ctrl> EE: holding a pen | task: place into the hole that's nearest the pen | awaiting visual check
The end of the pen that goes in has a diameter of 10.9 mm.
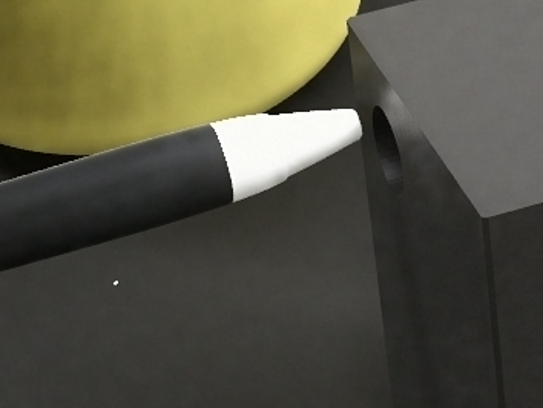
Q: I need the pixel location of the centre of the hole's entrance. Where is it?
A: (387, 151)
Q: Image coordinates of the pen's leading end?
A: (357, 123)
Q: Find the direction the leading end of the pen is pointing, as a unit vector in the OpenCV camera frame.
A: [0.93, -0.27, 0.25]
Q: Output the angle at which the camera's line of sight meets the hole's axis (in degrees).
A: 77 deg
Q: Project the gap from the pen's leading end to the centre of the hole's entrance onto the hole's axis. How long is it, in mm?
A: 2.9 mm
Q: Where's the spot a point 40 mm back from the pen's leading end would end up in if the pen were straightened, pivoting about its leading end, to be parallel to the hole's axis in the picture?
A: (50, 203)
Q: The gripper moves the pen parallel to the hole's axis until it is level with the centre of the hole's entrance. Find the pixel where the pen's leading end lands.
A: (378, 117)
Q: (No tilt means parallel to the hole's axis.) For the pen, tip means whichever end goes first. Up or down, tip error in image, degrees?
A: Up 2°
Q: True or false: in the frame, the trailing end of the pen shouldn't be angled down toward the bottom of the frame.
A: True
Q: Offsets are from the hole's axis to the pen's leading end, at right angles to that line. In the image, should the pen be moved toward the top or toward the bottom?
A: Bottom
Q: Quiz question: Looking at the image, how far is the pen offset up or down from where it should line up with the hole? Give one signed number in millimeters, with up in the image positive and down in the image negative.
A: +4.4 mm
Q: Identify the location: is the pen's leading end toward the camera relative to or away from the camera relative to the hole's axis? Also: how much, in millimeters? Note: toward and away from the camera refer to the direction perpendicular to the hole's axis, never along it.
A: away, 0.1 mm
